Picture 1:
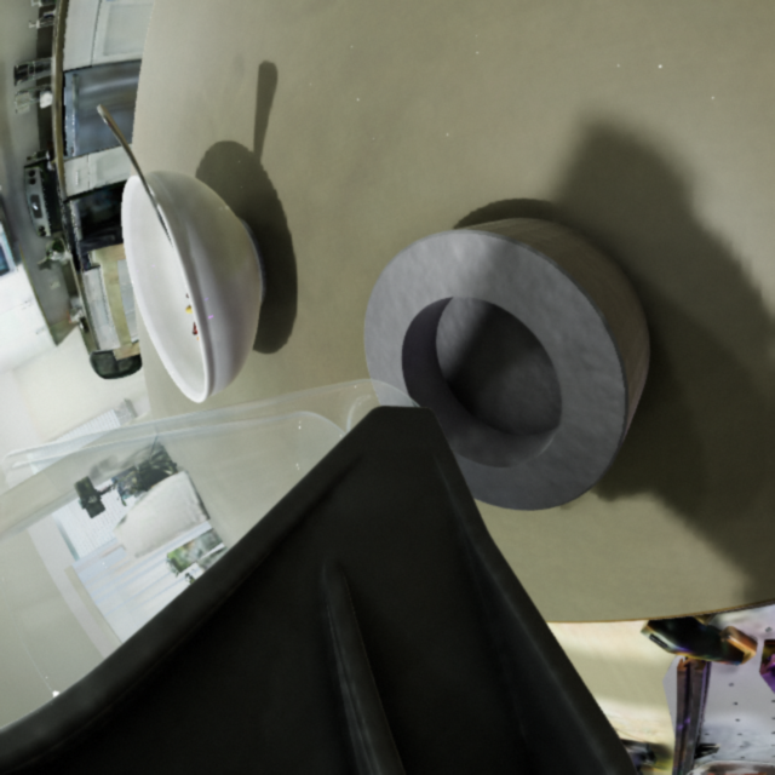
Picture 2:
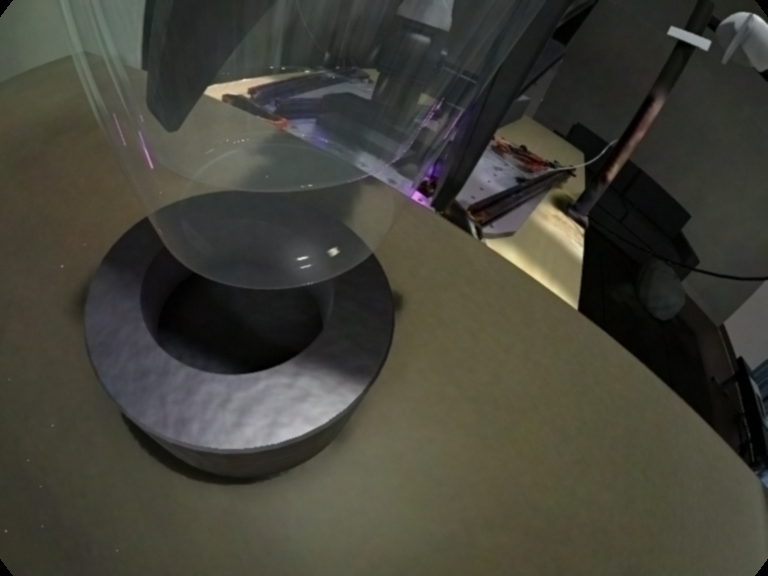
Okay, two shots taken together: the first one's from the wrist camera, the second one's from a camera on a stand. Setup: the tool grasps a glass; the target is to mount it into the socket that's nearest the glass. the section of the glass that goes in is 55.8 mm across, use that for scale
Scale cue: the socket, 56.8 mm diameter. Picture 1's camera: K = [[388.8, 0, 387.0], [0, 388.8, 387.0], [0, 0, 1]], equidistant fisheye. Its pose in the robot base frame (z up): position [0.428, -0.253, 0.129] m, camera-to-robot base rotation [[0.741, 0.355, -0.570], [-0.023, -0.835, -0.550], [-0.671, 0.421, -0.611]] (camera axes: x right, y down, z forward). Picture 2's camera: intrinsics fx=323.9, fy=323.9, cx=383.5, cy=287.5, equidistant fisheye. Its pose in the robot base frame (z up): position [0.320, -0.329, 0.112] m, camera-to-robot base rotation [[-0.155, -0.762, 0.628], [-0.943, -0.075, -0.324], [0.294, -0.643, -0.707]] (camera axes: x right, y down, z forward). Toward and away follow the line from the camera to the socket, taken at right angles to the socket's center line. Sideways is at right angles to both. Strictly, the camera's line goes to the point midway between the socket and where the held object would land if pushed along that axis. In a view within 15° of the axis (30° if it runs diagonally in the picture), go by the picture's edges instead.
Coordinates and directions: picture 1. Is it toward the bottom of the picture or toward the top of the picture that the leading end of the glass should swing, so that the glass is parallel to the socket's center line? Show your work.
Leading end at (394, 465)
50 mm back along its center line: (224, 559)
If it were straight, that would be at (239, 582)
The difference has a component of 27.5 px toward the top of the picture
At about 4.63 px/mm, that's 27.5 / 4.63 = 5.9 mm
Its tail end leans asin(5.9 / 50) = 7° that way, so its leading end points toward the bottom of the picture
Final answer: up
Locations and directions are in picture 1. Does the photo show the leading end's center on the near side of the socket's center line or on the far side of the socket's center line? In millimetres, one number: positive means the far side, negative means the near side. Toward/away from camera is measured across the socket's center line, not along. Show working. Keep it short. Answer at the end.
Picture 1: leading end at (394, 465), socket at (473, 388)
Picture 2: leading end at (275, 193), socket at (235, 281)
Let g be the gap along the axis, d the offset away from picture 1's camera, and s the offset downward in picture 1
s ≈ 2.8 mm
In picture 1 it looks 28.9 mm out along the axis: 0.67 g + 0.74 d - 0.01 s = 28.9
In picture 2 it looks 17.6 mm out along the axis: 0.66 g - 0.54 d + 0.52 s = 17.6
Solving: g = 32.4 mm, d = 9.7 mm
Final answer: 9.7
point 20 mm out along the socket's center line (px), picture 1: (433, 420)
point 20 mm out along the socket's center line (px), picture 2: (233, 226)
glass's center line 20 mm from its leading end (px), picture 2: (279, 104)
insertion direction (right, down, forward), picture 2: [-0.29, 0.64, 0.71]
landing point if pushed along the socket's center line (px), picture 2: (267, 293)
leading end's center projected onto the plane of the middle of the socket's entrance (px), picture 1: (461, 409)
